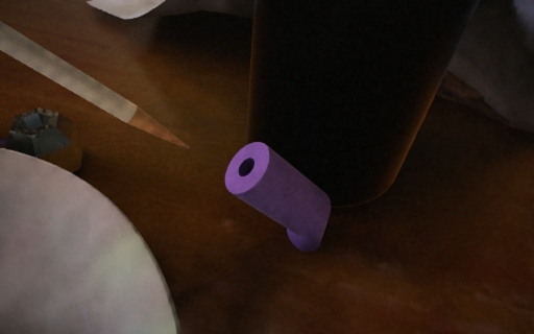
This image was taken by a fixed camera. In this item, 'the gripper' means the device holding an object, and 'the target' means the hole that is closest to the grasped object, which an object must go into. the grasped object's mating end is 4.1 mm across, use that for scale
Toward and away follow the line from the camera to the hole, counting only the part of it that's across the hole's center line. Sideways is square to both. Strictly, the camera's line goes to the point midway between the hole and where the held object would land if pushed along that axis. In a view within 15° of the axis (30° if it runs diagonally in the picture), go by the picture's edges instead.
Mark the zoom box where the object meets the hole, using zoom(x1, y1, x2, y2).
zoom(130, 60, 320, 250)
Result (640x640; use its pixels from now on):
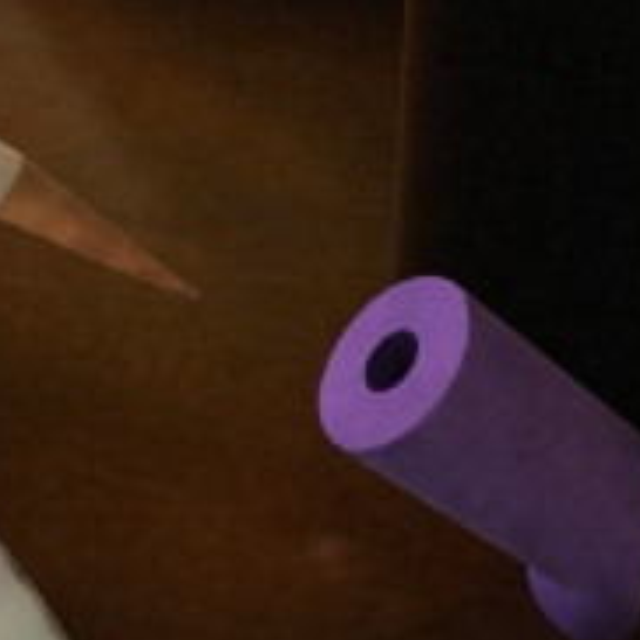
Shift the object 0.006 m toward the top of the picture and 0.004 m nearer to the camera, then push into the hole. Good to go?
Not yet. Tilt the object's tail end 3 deg toward the top of the picture and 3 deg nearer to the camera, pivoting on its leading end. Then make that move, and slide it straight in.
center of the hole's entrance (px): (391, 360)
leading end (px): (199, 300)
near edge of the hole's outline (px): (409, 372)
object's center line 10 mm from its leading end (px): (110, 247)
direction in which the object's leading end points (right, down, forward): [0.68, 0.45, 0.58]
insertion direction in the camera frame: [0.62, 0.47, 0.62]
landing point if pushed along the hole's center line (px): (342, 395)
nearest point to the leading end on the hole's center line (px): (250, 260)
